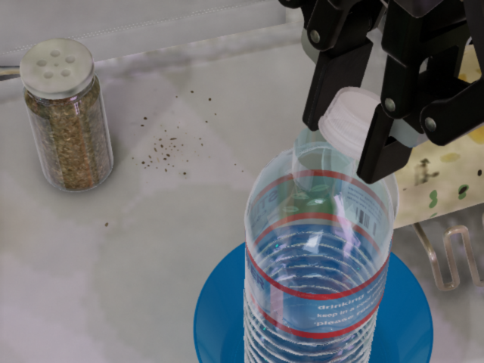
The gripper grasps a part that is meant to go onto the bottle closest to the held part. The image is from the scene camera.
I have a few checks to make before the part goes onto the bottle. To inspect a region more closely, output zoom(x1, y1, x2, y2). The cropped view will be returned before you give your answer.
zoom(270, 30, 480, 240)
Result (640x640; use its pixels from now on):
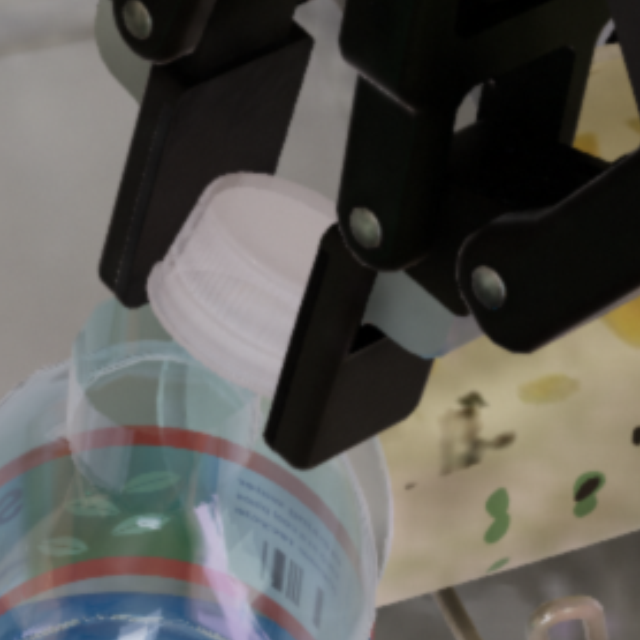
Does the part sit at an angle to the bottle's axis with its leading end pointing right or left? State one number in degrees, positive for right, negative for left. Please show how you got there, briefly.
Leading end at (250,331)
10 mm back along its center line: (287,267)
If it were straight, that would be at (255,280)
The difference has a component of 31.7 px right
At about 8.28 px/mm, that's 31.7 / 8.28 = 3.8 mm
Its upper end leans asin(3.8 / 10) = 22° that way, so its leading end points left
Answer: -22
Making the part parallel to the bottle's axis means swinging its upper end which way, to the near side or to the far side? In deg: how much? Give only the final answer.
23° to the near side
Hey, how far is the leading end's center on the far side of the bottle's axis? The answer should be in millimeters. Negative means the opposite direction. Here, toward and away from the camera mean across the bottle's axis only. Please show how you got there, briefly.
Leading end at (250,331), bottle at (167,358)
Gap along the axis ≈ 14.1 mm
Pushed straight on, it lands at (243,398)
Its miss has a component of 34.5 px to the near side
Scale that way ≈ 6.34 px/mm
Offset = 34.5 / 6.34 = 5.4 mm
Answer: -5.4
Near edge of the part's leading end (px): (263,396)
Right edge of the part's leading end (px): (353,377)
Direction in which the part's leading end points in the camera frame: [-0.40, 0.75, 0.52]
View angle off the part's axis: 63°
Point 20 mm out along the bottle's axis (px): (173,259)
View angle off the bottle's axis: 37°
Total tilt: 32°
